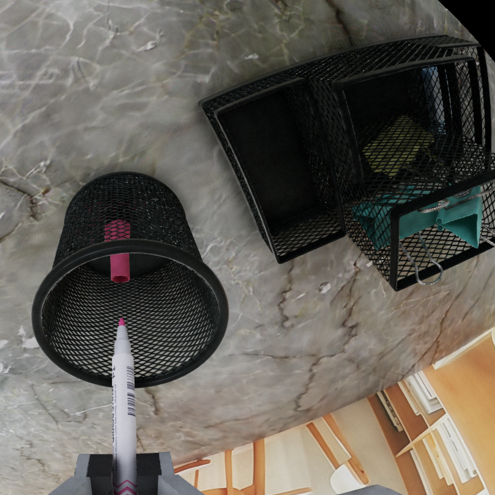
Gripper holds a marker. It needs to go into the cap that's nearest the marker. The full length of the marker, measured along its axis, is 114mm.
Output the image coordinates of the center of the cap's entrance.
(120, 279)
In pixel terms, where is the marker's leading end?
(121, 317)
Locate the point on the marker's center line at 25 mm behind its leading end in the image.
(122, 359)
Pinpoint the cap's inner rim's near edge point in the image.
(120, 275)
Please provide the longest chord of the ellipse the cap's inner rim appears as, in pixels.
16 px
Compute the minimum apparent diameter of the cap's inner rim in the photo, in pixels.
7 px
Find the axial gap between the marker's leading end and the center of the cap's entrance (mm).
23.3 mm
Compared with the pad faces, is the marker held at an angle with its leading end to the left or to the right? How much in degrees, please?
0.0°
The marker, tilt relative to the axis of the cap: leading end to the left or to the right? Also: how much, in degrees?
Right, 0.3°
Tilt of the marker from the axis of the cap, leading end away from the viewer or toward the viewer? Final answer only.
Away
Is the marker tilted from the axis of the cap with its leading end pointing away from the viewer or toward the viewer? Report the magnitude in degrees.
Away, 17.1°
